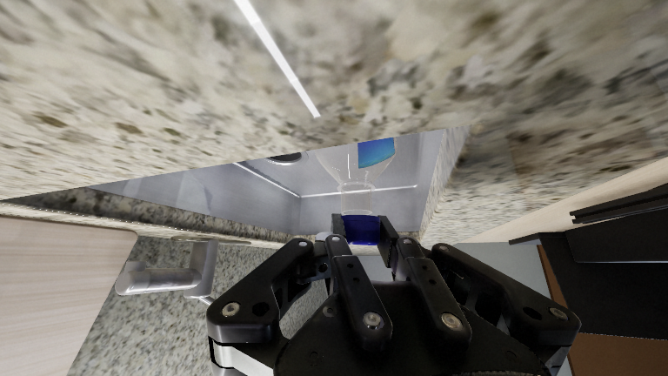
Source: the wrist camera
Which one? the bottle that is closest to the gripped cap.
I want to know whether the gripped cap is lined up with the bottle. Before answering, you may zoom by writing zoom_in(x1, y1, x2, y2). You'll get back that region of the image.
zoom_in(310, 160, 410, 260)
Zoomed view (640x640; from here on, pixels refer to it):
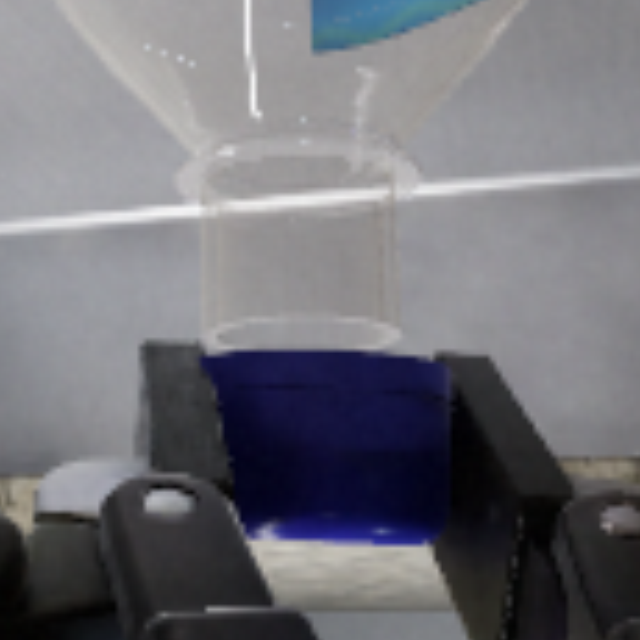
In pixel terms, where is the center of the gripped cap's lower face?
(320, 364)
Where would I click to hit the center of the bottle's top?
(301, 337)
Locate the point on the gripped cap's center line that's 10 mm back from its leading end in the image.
(319, 452)
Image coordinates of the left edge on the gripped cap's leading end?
(192, 361)
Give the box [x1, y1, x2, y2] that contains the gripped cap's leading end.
[192, 348, 451, 379]
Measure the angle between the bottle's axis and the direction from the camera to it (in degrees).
78 deg
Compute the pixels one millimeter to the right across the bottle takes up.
7.9
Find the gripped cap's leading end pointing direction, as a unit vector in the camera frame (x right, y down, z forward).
[0.04, -0.97, 0.24]
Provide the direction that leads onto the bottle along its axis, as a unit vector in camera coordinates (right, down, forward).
[0.01, -0.95, 0.32]
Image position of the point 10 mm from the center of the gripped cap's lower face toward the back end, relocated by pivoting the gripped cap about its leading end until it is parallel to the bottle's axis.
(322, 451)
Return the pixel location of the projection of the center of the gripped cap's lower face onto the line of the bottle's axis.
(302, 385)
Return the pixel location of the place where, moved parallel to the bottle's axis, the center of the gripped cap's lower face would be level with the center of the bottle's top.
(318, 313)
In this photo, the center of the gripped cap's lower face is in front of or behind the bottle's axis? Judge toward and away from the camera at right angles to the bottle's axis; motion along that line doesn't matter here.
in front
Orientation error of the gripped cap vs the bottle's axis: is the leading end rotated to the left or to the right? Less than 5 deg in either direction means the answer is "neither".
neither
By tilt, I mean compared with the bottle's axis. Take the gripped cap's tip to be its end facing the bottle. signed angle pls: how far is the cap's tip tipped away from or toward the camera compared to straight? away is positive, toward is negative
-4°
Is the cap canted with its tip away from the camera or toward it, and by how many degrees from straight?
Tip toward the camera, 4°
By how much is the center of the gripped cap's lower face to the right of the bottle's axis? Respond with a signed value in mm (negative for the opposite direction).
2.2
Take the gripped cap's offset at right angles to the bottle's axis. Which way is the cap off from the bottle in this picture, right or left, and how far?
Right, 2.2 mm
